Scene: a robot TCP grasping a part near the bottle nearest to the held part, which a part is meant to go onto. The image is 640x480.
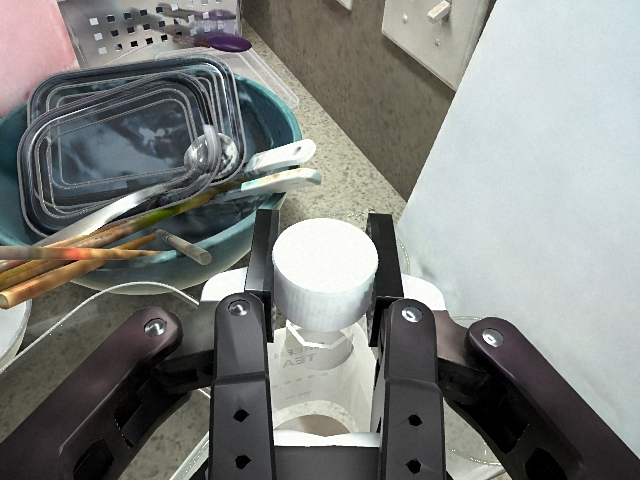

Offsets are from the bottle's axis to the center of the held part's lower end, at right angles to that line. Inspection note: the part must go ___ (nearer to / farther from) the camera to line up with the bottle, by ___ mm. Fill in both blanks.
Farther from, 5.0 mm

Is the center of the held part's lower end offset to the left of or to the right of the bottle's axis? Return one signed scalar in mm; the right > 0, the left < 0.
-0.5

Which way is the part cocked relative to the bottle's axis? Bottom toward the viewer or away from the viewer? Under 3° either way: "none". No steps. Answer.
Toward

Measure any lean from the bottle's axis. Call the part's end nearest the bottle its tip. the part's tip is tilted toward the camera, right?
yes

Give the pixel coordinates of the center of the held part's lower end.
(321, 291)

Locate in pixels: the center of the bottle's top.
(321, 317)

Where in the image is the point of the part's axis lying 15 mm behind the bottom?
(325, 256)

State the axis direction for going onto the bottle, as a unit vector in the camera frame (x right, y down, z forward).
[-0.04, 0.66, 0.75]

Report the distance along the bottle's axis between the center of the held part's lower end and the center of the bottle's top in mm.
22.6 mm

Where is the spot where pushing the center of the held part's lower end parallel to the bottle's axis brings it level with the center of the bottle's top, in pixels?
(318, 329)
